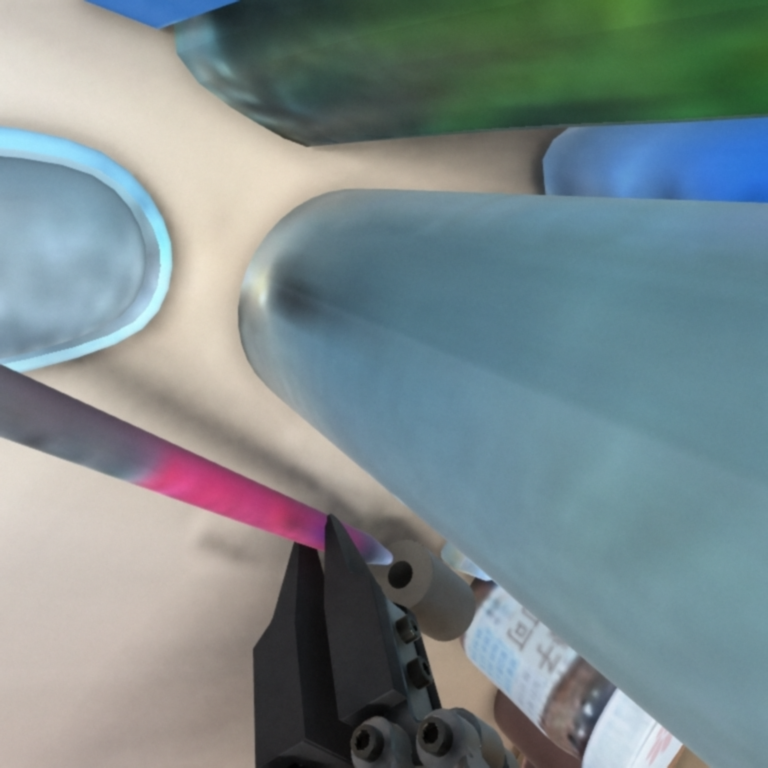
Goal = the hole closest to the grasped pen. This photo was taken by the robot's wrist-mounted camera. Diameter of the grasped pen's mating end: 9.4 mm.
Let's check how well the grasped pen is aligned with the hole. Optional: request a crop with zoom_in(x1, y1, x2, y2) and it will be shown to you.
zoom_in(330, 520, 430, 620)
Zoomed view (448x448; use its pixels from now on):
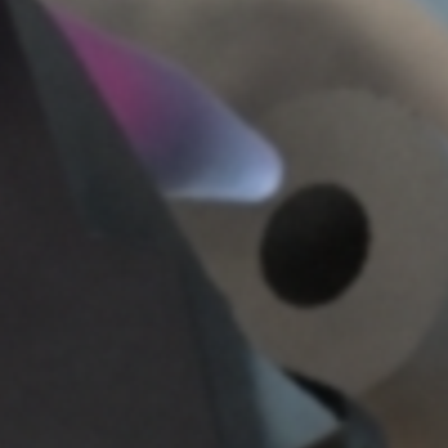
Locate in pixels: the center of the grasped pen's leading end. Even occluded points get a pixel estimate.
x=257, y=171
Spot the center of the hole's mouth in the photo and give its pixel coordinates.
x=314, y=244
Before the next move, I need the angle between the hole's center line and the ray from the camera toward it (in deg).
34
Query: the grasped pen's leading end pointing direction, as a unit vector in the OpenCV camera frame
[0.42, 0.42, 0.80]
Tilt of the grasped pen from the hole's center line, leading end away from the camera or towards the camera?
Away
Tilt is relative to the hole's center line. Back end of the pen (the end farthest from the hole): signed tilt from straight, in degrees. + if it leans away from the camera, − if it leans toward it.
-10°
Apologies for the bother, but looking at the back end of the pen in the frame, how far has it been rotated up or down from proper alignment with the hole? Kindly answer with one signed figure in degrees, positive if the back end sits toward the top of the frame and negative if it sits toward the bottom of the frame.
-6°
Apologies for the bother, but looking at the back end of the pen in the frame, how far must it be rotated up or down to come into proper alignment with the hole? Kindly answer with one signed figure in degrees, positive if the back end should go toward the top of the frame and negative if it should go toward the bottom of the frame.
+6°
